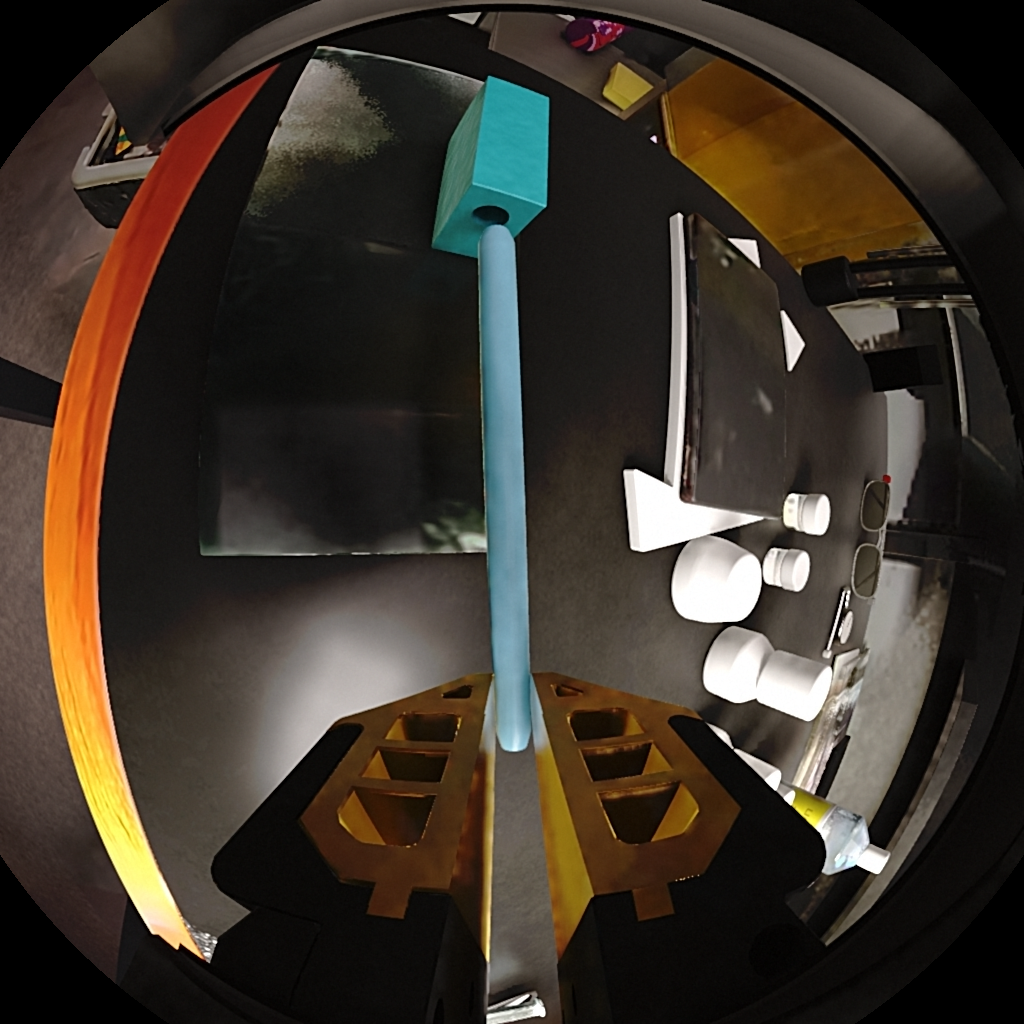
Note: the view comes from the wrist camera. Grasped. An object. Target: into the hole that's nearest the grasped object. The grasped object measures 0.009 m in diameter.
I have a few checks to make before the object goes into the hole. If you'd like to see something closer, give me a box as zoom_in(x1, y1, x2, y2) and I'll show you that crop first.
zoom_in(380, 100, 630, 350)
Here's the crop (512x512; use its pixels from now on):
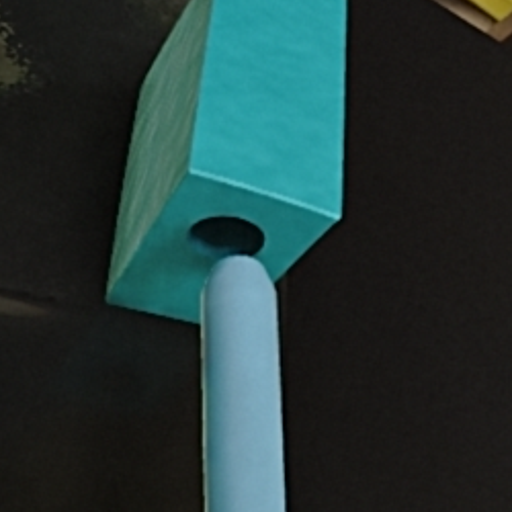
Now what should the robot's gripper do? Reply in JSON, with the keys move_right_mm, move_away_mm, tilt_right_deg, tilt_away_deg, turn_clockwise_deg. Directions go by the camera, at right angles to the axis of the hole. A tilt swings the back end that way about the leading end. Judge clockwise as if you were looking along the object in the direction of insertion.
{"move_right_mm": -1.9, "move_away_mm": 5.8, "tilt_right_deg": -5, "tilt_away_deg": 6, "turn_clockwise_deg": 0}
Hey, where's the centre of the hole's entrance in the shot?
(225, 238)
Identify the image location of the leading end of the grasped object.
(237, 273)
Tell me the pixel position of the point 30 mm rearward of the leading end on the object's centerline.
(243, 474)
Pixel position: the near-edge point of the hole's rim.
(227, 216)
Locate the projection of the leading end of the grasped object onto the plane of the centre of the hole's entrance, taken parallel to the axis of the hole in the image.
(242, 215)
